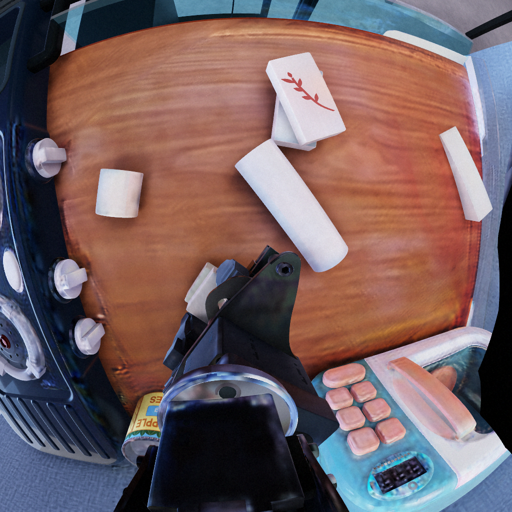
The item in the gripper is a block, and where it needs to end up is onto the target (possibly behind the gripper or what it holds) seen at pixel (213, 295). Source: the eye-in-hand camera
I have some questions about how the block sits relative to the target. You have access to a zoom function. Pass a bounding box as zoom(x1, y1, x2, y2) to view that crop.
zoom(150, 200, 290, 340)
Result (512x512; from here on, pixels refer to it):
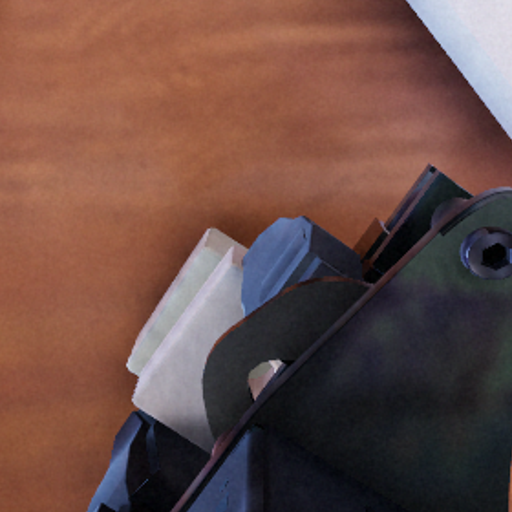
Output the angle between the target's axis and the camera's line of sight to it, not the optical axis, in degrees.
22°
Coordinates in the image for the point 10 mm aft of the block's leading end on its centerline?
(250, 372)
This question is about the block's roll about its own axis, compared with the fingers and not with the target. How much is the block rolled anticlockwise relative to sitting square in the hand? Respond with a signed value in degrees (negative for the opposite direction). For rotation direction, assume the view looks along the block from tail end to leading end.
-1
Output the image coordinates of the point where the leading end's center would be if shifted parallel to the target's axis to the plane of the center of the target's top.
(251, 349)
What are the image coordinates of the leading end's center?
(250, 354)
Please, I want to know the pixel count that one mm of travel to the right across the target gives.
5.3
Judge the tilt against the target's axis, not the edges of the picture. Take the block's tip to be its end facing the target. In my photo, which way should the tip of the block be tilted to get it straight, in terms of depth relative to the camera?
Toward the camera
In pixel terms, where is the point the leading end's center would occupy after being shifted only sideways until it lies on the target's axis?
(229, 354)
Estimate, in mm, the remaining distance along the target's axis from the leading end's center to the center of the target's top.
2.2 mm
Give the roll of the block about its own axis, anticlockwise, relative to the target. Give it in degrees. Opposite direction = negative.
-3
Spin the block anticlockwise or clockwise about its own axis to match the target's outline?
anticlockwise
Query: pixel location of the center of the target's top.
(230, 350)
